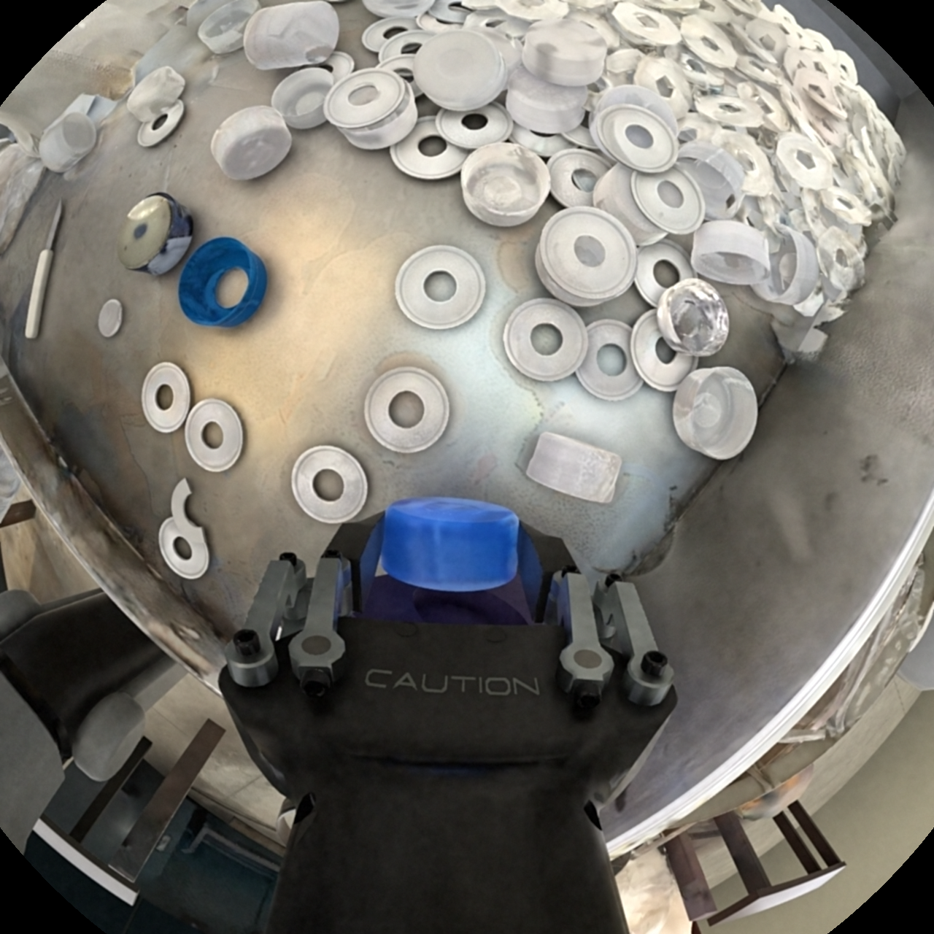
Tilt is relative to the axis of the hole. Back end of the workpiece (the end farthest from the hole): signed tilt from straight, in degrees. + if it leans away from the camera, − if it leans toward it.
2°

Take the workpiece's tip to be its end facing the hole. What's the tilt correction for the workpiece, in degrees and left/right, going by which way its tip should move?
17° left

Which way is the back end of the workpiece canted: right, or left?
It's canted left.

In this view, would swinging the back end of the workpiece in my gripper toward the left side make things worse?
Yes

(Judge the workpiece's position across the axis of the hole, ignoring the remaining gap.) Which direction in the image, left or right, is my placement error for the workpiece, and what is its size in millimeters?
Left, 19.0 mm

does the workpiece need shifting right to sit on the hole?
yes

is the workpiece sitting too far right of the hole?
no

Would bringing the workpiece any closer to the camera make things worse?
Yes

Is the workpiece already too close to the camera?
Yes

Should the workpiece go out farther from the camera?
Yes
